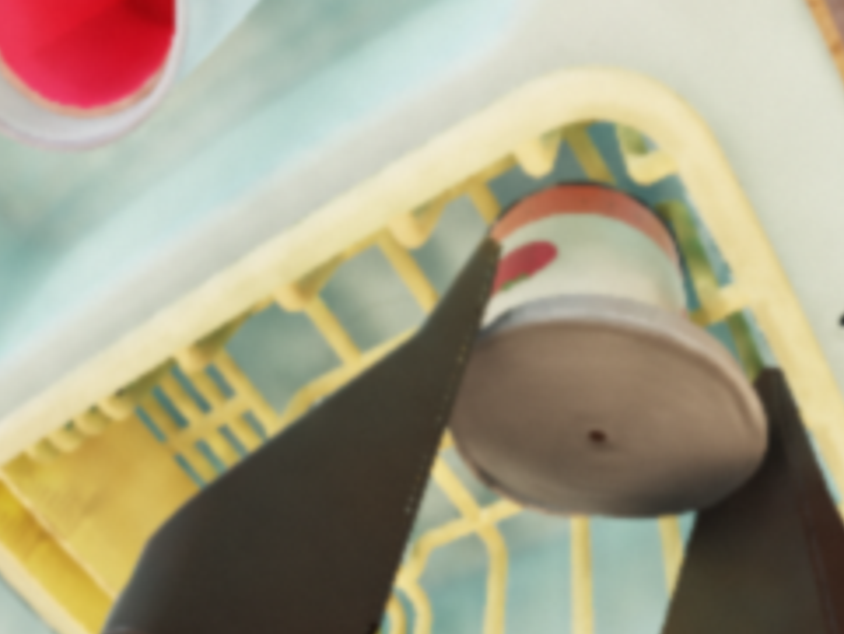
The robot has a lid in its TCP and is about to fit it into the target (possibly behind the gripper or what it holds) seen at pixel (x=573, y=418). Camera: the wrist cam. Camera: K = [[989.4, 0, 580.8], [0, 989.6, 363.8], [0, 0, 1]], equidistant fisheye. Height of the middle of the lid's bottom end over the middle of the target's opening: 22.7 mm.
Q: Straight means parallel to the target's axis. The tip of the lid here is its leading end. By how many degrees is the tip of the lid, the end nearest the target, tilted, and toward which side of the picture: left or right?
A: 10° to the right
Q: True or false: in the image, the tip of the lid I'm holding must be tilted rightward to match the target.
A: False
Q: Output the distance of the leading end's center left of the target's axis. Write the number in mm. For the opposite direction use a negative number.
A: -5
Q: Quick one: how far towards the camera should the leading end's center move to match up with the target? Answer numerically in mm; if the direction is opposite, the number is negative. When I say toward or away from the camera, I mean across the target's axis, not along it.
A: -20
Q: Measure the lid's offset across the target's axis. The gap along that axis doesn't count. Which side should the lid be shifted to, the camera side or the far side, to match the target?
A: The far side, 20 mm.
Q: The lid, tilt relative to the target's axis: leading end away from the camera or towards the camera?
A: Towards
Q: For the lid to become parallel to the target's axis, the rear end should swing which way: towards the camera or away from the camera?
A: Towards
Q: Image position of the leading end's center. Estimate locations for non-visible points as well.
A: (607, 393)
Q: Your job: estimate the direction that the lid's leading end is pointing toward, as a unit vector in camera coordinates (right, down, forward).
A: [0.17, -0.76, 0.62]
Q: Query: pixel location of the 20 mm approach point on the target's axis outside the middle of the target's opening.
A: (571, 489)
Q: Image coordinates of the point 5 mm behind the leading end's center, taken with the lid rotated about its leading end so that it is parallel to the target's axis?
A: (608, 412)
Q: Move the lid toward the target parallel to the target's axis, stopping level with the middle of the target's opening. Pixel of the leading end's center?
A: (605, 317)
